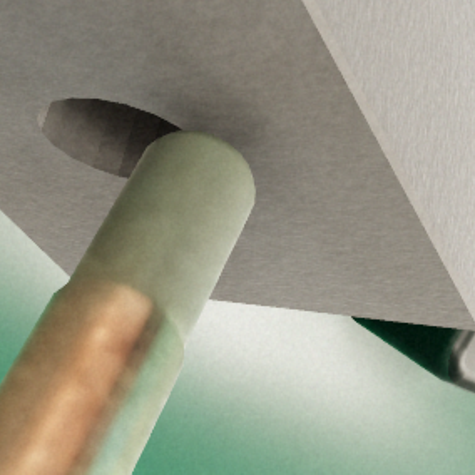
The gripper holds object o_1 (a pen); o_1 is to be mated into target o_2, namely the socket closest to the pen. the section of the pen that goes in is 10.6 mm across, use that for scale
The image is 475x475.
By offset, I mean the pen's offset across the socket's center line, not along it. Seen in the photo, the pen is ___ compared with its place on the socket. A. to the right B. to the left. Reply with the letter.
A
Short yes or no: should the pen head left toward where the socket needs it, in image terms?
Yes
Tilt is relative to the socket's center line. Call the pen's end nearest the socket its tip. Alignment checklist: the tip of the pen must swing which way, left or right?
left
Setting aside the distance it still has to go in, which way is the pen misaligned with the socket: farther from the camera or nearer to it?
Nearer
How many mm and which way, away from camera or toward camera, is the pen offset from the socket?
10 mm toward the camera.
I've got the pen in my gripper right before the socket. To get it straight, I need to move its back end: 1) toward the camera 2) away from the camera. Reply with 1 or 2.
2
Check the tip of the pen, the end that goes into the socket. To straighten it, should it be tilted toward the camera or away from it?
Toward the camera
